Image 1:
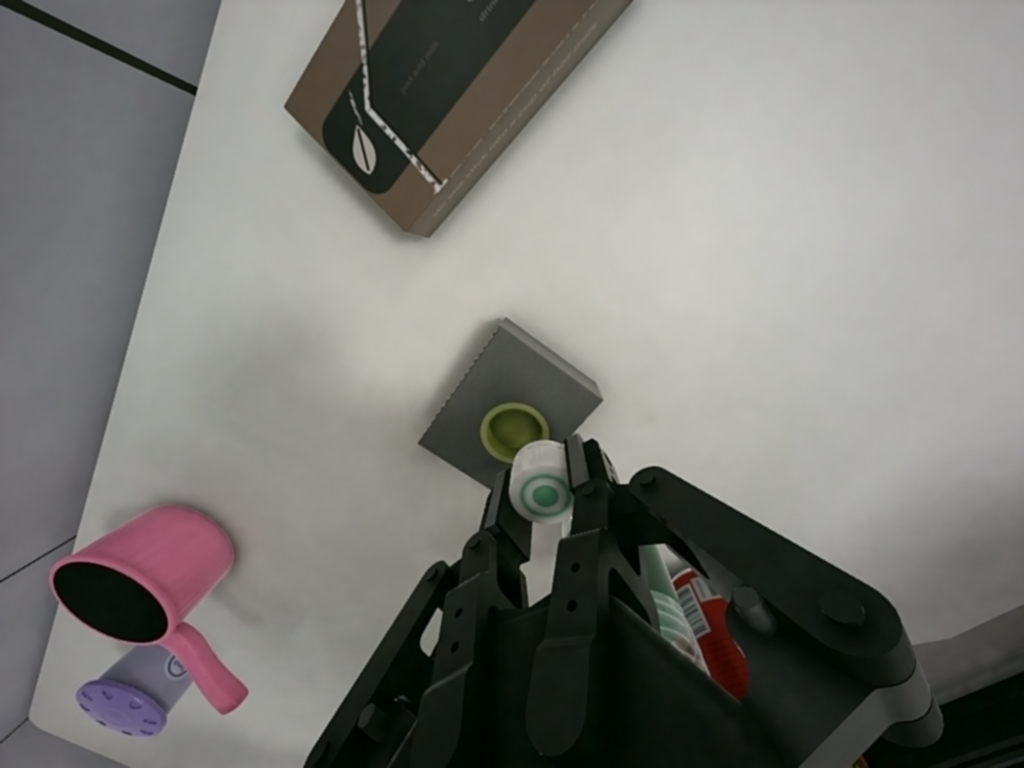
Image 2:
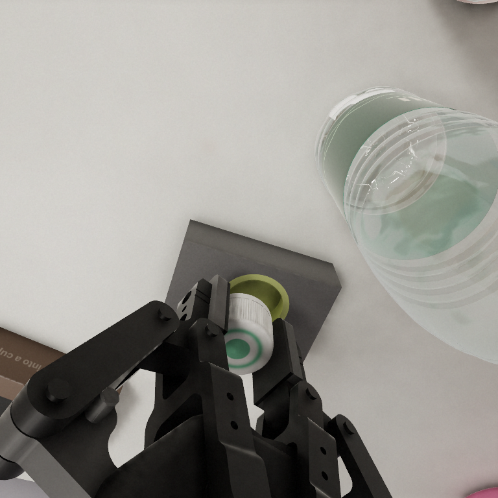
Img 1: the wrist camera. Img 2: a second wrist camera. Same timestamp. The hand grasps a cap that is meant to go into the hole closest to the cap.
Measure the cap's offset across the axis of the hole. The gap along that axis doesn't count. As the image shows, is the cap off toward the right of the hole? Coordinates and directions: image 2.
No

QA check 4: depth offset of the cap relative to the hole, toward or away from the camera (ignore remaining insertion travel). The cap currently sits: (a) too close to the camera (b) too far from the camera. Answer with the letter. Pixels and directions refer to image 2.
a

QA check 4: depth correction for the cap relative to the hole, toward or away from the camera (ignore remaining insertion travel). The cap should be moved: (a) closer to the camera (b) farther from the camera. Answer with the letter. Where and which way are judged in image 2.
b
